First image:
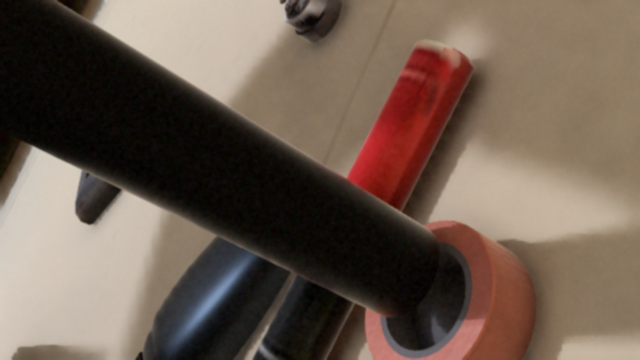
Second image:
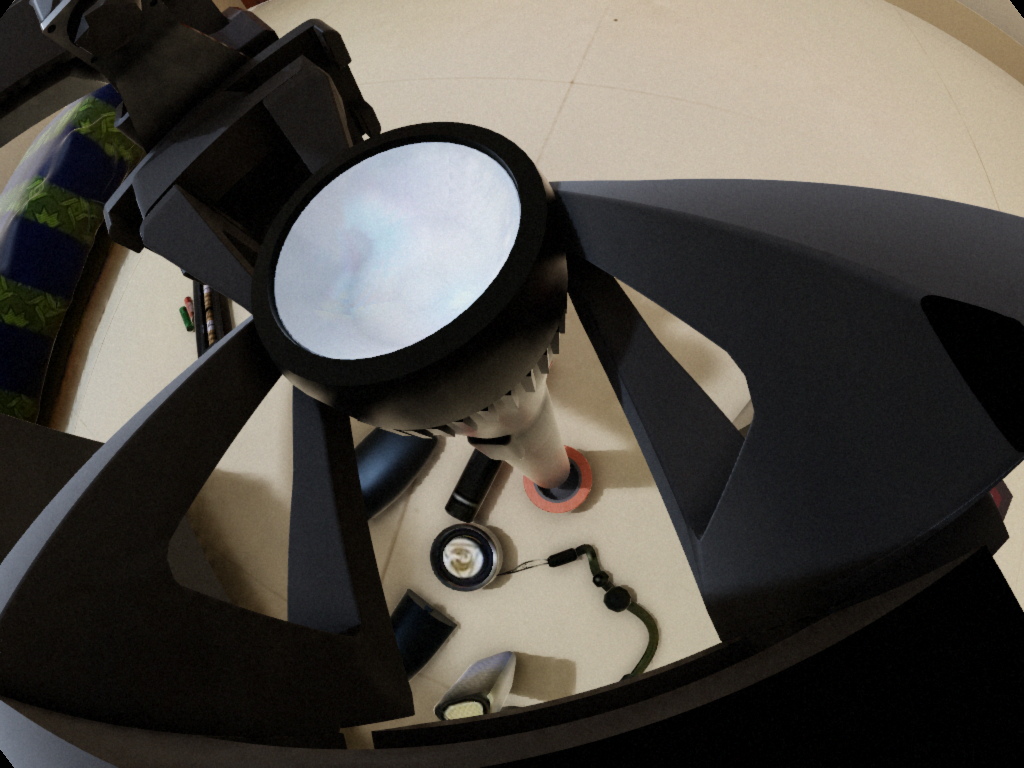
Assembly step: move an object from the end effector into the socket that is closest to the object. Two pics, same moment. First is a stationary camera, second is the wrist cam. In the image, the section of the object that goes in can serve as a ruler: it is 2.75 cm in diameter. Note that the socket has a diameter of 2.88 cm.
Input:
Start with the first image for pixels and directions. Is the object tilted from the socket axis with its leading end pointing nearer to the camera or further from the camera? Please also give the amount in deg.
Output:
Nearer, 1°
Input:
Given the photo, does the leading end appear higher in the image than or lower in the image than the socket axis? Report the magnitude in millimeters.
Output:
Higher, 4.4 mm
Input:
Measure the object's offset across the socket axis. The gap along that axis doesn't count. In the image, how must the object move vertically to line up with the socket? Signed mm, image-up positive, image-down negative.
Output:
-4.4 mm
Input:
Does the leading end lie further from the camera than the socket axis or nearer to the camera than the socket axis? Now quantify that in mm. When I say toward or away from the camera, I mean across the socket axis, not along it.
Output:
Further, 7.2 mm
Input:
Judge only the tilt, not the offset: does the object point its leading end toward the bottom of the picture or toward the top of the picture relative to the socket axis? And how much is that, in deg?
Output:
Down, 2°
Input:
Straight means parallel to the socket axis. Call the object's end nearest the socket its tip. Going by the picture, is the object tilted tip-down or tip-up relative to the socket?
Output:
tip-down
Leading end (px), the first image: (402, 270)
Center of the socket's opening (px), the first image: (423, 298)
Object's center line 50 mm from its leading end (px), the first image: (263, 194)
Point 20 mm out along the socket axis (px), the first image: (371, 274)
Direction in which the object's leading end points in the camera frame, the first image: [0.74, 0.44, 0.51]
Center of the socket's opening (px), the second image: (557, 478)
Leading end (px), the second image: (549, 468)
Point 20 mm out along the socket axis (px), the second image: (555, 476)
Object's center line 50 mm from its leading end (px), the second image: (541, 457)
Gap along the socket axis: 4.7 mm
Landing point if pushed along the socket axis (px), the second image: (550, 468)
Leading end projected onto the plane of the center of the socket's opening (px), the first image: (414, 276)
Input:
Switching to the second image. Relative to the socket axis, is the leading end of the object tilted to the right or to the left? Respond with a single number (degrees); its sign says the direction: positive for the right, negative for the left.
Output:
0
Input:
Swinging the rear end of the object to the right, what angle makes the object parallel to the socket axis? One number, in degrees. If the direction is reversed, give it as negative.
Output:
0
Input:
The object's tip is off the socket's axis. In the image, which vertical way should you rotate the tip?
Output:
Up
